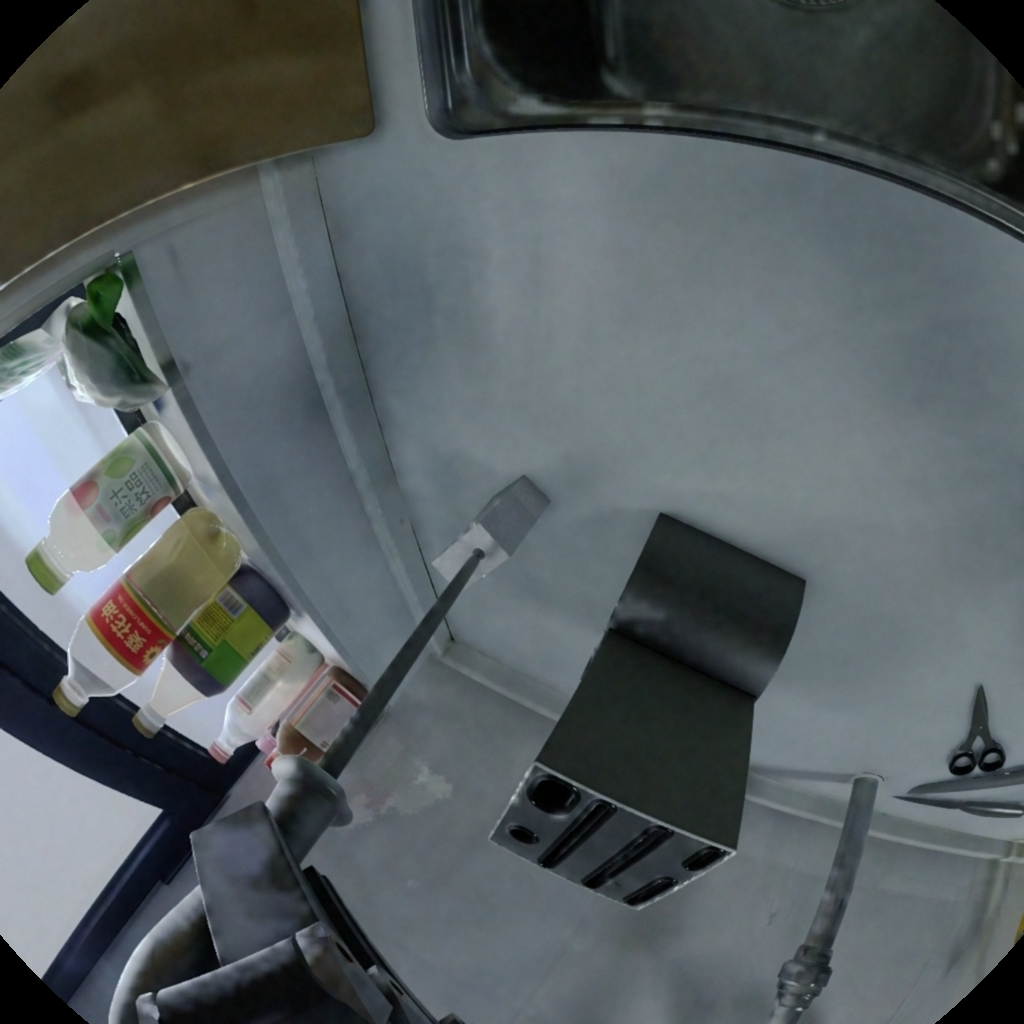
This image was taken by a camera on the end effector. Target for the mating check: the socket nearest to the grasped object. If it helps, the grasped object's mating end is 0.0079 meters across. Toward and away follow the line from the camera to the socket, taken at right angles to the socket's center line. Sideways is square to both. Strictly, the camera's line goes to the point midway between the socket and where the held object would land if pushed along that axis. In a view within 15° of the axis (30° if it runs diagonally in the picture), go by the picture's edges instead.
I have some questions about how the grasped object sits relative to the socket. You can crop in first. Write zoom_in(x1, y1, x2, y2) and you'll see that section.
zoom_in(400, 520, 500, 620)
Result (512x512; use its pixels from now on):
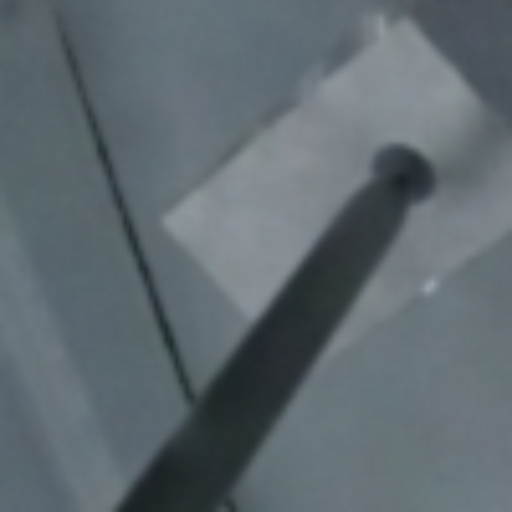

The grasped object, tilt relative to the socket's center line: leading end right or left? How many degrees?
left, 3°

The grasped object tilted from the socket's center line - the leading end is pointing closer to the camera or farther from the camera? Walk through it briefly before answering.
If it were straight, the grasped object would be seen about 38° from end-on
It's seen about 29° from end-on
Its rear end leans 38 - 29 = 9° closer to the camera, so its leading end points farther from the camera
Final answer: farther
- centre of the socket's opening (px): (403, 174)
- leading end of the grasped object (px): (399, 179)
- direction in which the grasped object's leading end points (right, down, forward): [0.21, -0.32, 0.92]
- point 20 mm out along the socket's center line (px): (334, 254)
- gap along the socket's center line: 1.4 mm
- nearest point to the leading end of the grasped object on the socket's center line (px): (398, 180)
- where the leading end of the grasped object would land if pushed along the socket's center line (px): (404, 174)
